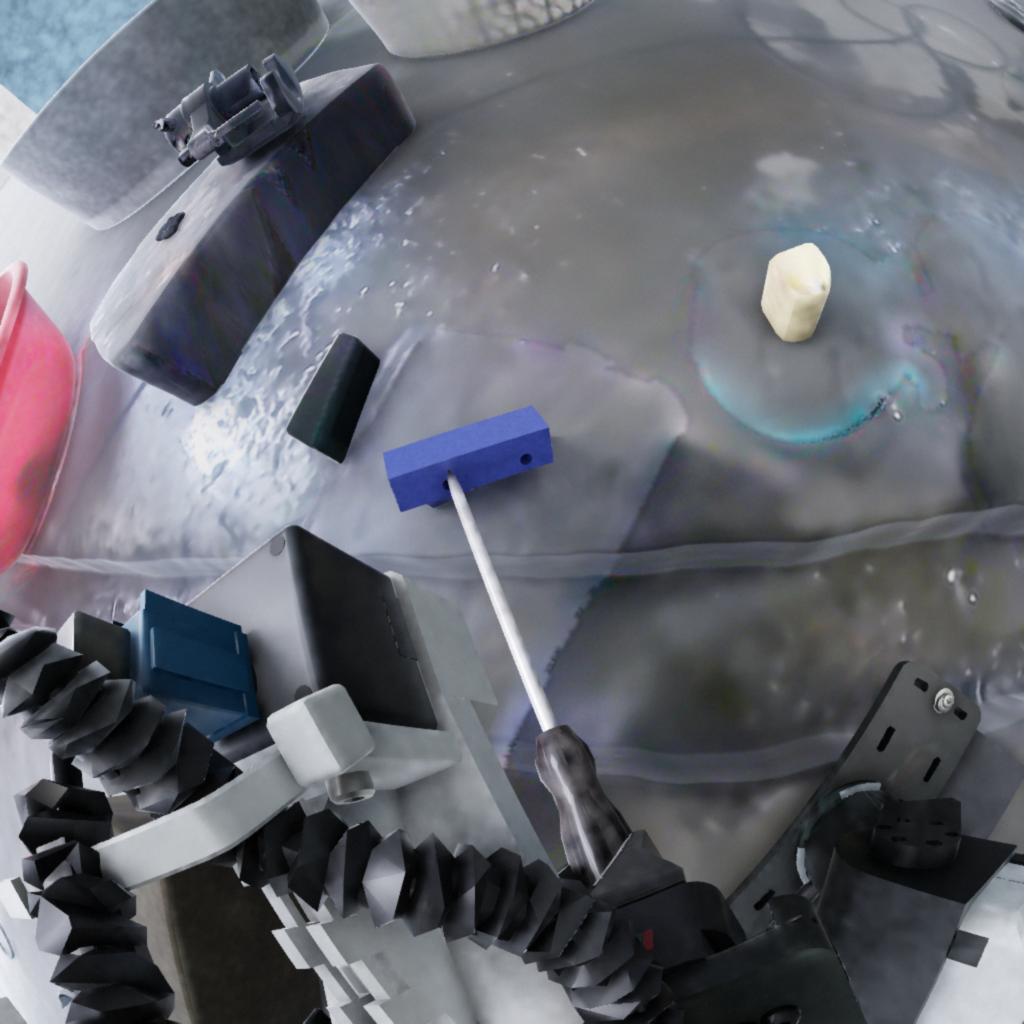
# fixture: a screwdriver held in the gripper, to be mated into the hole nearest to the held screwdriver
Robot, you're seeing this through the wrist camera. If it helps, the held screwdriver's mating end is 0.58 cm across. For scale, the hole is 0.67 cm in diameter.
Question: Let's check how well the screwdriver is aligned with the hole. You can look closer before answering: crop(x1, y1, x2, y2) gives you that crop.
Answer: crop(380, 430, 480, 530)
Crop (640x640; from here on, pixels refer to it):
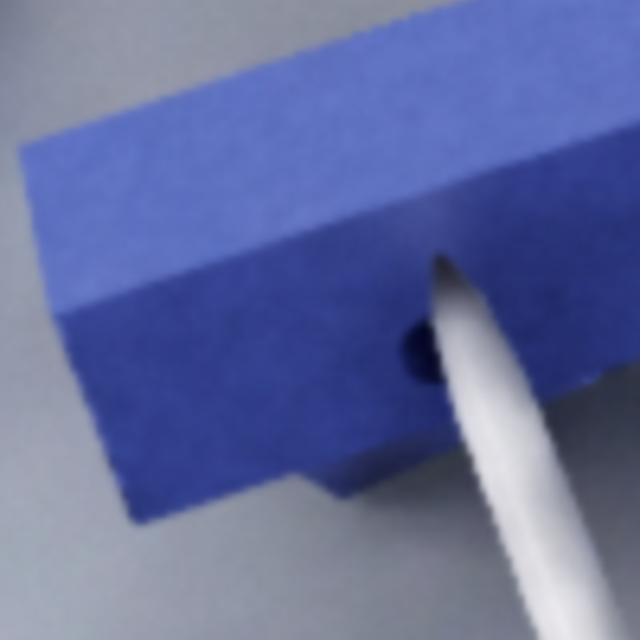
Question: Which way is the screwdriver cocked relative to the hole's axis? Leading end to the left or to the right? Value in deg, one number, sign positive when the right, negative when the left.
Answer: 0
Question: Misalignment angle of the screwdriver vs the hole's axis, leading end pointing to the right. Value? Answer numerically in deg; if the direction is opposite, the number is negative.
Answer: 0
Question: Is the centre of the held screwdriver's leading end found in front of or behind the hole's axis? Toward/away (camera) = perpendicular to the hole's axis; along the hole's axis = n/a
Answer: in front
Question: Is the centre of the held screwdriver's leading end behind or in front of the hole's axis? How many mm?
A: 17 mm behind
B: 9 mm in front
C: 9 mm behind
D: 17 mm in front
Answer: B
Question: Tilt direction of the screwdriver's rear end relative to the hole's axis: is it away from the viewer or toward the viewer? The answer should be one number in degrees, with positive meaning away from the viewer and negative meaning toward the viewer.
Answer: +9
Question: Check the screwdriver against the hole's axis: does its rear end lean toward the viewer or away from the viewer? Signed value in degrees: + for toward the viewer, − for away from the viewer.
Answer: -9
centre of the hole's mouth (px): [440, 349]
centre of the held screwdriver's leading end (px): [439, 259]
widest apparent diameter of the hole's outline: 84 px
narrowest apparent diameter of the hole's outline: 68 px
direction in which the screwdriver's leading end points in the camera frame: [-0.33, -0.69, 0.65]
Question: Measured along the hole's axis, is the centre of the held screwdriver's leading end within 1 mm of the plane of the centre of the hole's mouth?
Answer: yes
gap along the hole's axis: 1 mm
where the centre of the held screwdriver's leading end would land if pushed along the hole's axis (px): [437, 254]
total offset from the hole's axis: 9 mm
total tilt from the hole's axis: 9°
